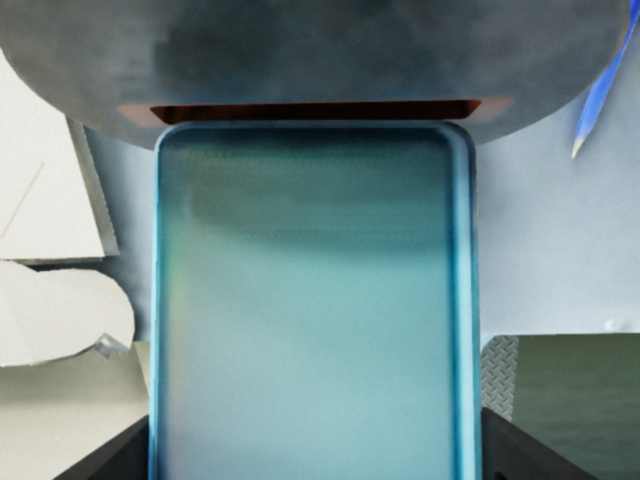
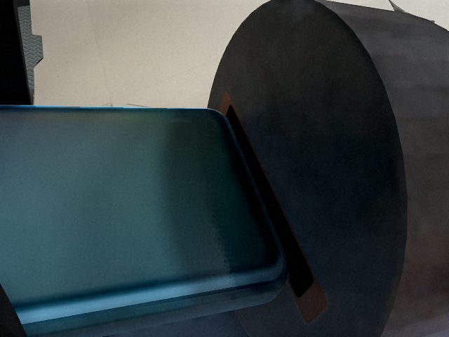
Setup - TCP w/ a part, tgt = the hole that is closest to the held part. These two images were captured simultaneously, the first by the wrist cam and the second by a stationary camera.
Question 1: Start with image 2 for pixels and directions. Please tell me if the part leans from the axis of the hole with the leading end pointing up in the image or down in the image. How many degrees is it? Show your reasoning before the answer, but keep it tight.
Leading end at (251, 189)
50 mm back along its center line: (117, 199)
If it were straight, that would be at (117, 199)
The difference has a component of 0.9 px up in the image
At about 2.98 px/mm, that's 0.9 / 2.98 = 0.3 mm
Its back end leans asin(0.3 / 50) = 0° that way
Answer: 0 degrees
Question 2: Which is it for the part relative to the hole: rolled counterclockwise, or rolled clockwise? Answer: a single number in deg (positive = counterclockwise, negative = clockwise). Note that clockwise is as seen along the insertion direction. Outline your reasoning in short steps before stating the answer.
Across its leading end, its midline runs from (224, 123) to (288, 280)
Matched to the hole, that would run from (224, 124) to (288, 280)
So it's rolled about 0°
Answer: 0
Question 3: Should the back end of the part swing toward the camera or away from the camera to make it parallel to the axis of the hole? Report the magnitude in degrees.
toward, 1 degree
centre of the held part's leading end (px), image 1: (315, 125)
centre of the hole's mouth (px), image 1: (315, 113)
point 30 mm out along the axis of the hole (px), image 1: (317, 223)
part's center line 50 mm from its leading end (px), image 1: (315, 309)
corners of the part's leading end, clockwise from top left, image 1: (169, 118), (461, 117), (446, 132), (184, 132)
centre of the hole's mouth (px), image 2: (258, 186)
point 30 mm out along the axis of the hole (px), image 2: (184, 191)
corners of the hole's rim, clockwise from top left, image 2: (230, 102), (315, 281), (297, 299), (222, 125)
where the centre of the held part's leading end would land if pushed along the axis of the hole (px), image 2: (257, 188)
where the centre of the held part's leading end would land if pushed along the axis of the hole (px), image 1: (315, 115)
